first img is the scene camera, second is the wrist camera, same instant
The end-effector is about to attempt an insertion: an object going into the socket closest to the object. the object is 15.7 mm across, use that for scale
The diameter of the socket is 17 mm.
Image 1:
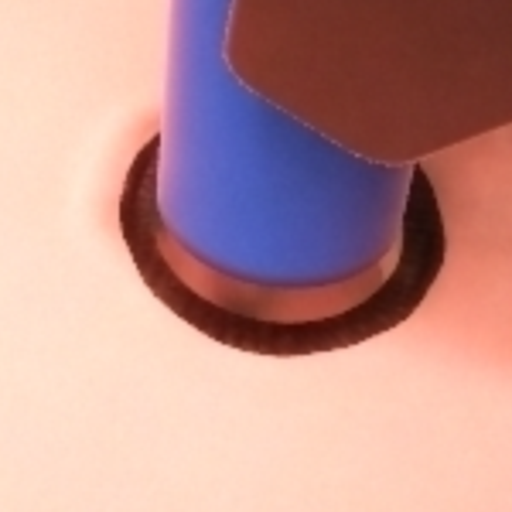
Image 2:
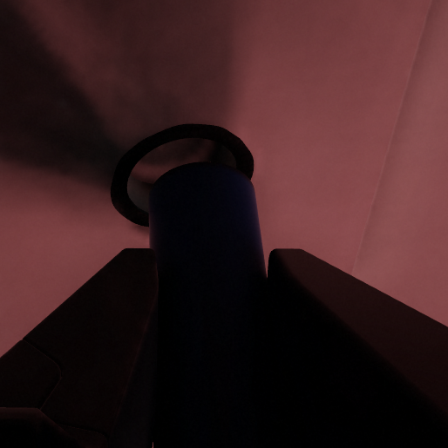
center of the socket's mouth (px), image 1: [275, 215]
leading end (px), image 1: [277, 205]
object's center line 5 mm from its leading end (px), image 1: [284, 149]
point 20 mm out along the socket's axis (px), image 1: [312, 20]
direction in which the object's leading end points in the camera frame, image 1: [0.07, 0.75, 0.66]
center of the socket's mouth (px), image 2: [182, 180]
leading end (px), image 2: [201, 196]
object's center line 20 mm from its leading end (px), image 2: [210, 308]
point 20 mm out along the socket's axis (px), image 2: [215, 282]
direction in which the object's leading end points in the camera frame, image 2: [0.01, -0.73, 0.69]
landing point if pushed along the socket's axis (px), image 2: [195, 178]
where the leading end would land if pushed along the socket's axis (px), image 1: [270, 238]

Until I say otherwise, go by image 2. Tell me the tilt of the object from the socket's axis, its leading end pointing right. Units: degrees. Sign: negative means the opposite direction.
11

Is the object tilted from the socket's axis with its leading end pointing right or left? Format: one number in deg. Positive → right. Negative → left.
11

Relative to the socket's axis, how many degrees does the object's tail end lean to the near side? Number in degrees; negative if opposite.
0
